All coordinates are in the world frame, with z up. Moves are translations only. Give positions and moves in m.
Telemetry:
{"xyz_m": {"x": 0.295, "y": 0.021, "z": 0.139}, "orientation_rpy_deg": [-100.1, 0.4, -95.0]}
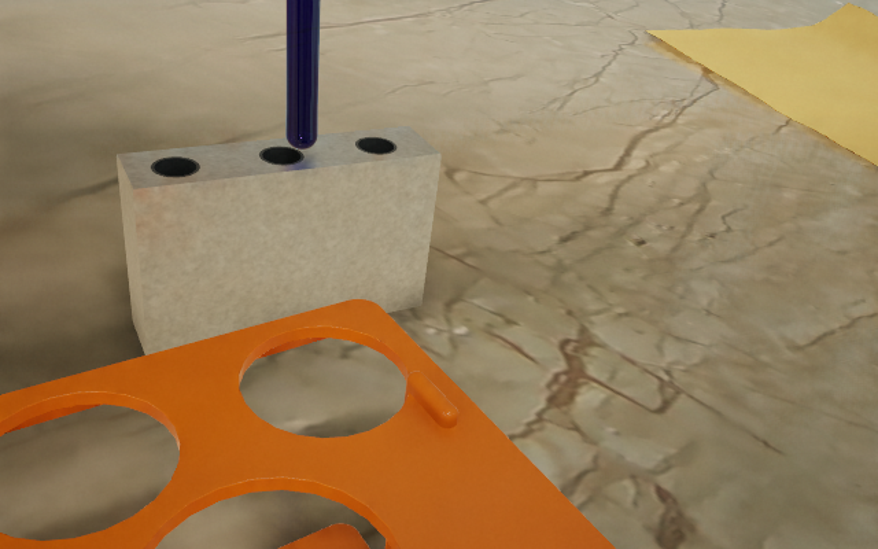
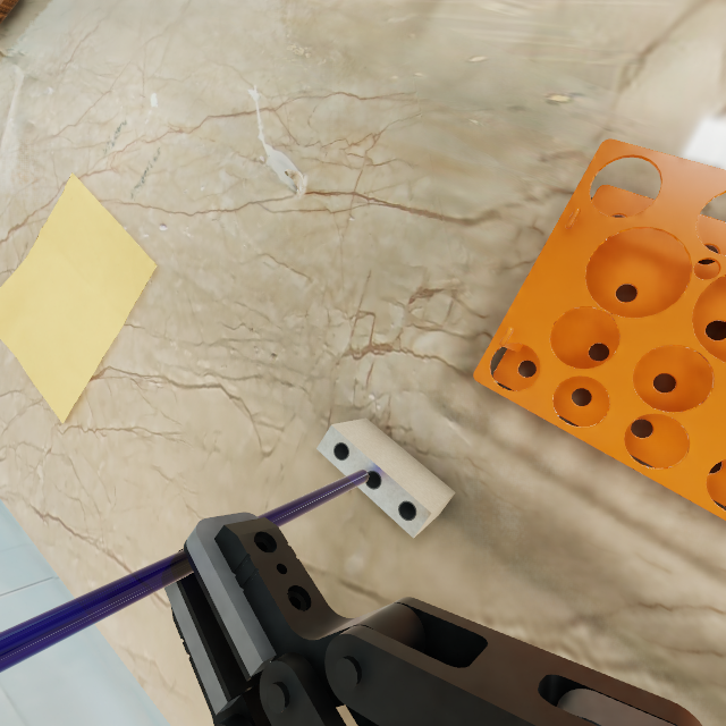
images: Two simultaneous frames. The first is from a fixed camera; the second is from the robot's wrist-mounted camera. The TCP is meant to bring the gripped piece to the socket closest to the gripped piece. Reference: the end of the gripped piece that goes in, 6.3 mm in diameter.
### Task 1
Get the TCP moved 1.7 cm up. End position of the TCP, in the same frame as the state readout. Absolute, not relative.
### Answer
{"x": 0.295, "y": 0.021, "z": 0.156}
